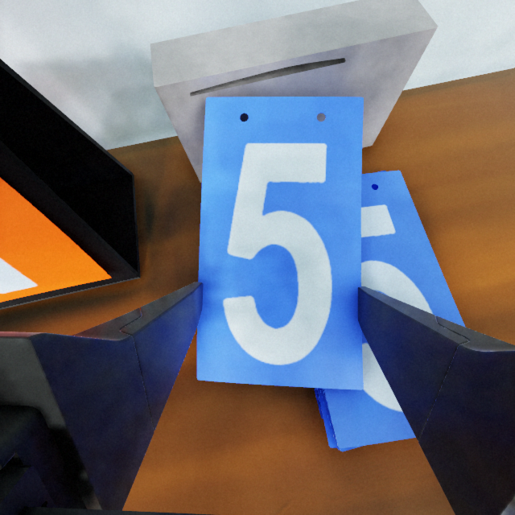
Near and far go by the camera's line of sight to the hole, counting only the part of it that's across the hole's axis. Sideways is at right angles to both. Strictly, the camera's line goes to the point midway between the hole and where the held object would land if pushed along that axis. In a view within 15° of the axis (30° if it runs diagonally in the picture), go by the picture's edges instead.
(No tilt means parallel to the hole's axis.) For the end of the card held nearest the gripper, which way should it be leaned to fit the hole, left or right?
right
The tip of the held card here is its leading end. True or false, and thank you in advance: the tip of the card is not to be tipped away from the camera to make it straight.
False
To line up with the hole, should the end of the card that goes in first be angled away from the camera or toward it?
away
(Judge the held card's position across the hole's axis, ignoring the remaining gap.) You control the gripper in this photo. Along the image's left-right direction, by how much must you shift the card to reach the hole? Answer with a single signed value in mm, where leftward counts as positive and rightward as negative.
+4 mm
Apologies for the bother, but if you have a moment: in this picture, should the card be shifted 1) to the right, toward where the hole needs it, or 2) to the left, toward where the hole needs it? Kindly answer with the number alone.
2
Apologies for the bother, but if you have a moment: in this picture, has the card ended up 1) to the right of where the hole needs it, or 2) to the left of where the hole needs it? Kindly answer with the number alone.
1
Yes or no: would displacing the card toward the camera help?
Yes
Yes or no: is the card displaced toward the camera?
No
